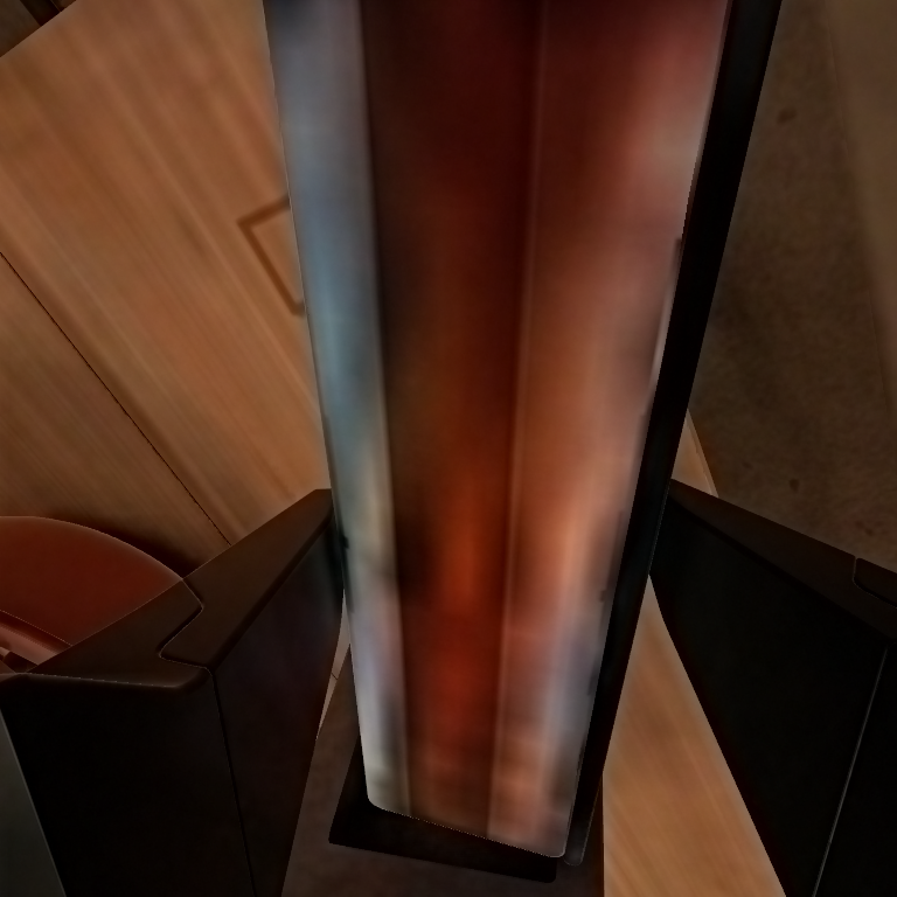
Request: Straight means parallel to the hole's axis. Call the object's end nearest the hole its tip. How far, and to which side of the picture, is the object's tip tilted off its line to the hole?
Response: 2° to the right

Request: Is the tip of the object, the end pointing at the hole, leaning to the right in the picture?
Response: Yes

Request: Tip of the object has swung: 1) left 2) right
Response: 2

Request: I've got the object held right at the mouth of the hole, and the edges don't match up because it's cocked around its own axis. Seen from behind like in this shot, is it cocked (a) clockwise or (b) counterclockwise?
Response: a

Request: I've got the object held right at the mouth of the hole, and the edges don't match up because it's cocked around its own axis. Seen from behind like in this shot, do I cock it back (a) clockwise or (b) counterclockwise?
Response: b

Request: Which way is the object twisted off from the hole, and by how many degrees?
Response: Clockwise, 7°

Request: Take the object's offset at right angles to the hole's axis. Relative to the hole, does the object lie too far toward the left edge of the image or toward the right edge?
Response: It lies too far toward the right edge.

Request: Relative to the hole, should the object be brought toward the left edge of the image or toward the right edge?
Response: It should be brought toward the left edge.
